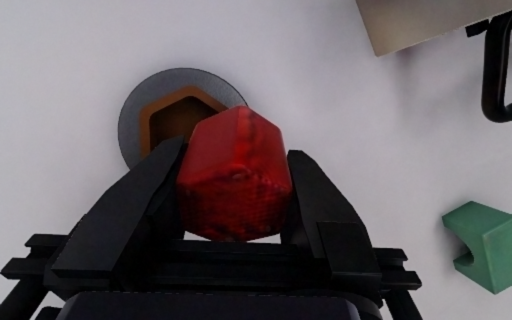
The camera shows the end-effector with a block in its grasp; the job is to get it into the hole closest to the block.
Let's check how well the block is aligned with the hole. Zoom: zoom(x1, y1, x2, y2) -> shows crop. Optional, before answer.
zoom(100, 50, 370, 320)
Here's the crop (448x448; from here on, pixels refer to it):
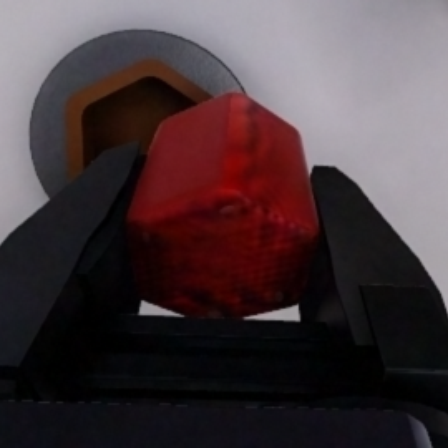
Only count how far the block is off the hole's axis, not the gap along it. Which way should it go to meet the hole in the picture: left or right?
Left
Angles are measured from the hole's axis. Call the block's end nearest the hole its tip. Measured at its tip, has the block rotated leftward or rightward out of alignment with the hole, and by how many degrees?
Rightward, 7.4°
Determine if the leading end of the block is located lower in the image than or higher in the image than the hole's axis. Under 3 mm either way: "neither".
neither
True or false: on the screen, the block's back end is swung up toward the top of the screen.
False
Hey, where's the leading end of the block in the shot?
(229, 158)
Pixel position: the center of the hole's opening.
(150, 147)
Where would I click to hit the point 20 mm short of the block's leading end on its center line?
(225, 203)
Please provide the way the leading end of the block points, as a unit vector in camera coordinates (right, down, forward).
[-0.01, -0.62, 0.79]
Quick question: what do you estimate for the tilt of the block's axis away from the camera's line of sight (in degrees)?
34.4
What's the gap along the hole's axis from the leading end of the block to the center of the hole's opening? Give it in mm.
Hard to tell when looking along the axis: roughly 12 to 25 mm. A side view would settle it.
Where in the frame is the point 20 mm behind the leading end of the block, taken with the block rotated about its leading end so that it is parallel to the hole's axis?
(236, 171)
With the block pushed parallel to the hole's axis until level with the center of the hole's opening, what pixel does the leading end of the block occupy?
(226, 151)
